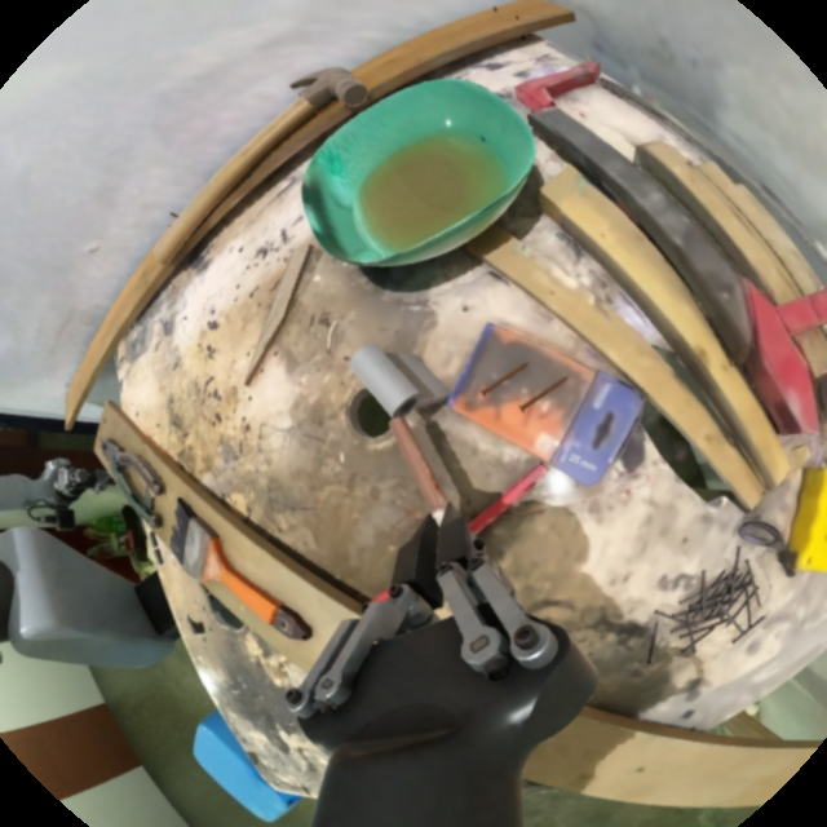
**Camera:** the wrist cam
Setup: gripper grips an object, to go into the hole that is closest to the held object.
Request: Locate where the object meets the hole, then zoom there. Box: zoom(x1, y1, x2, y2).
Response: zoom(320, 370, 450, 500)
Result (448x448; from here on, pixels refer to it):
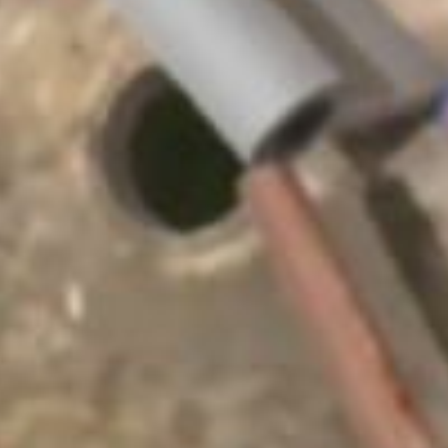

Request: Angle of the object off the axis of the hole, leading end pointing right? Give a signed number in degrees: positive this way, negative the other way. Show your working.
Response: Leading end at [262, 172]
30 mm back along its center line: [344, 335]
If it were straight, that would be at [381, 311]
The difference has a component of 43.3 px left
At about 6.46 px/mm, that's 43.3 / 6.46 = 6.7 mm
Its tail end leans asin(6.7 / 30) = 13° that way, so its leading end points right
Answer: +13

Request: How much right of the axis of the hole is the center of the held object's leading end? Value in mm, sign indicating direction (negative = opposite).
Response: -9.7
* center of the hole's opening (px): [302, 127]
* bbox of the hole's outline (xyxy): [271, 99, 333, 154]
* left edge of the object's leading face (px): [235, 186]
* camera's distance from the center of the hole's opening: 20.4 cm
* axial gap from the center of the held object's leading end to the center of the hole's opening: 2.0 mm
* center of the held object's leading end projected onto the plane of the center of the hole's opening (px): [255, 163]
